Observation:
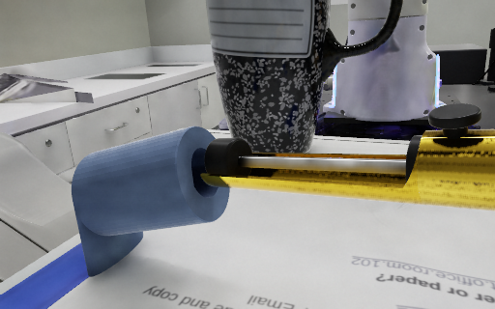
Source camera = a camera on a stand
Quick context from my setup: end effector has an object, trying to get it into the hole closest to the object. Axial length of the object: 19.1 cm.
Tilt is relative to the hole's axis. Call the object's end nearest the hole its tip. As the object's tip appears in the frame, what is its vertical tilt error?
Tip tilted up

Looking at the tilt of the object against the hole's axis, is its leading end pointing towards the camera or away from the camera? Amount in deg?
13 deg away

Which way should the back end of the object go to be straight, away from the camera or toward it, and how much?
Away from the camera, 13 degrees.
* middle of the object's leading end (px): (216, 163)
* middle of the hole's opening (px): (206, 173)
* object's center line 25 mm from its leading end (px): (274, 165)
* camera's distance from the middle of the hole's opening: 14.7 cm
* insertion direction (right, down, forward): [-0.88, 0.19, 0.43]
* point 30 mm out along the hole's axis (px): (281, 158)
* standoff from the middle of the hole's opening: 6.2 mm
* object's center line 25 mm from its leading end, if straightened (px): (280, 149)
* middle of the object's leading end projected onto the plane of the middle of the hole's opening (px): (201, 166)
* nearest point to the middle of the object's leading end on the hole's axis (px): (220, 170)
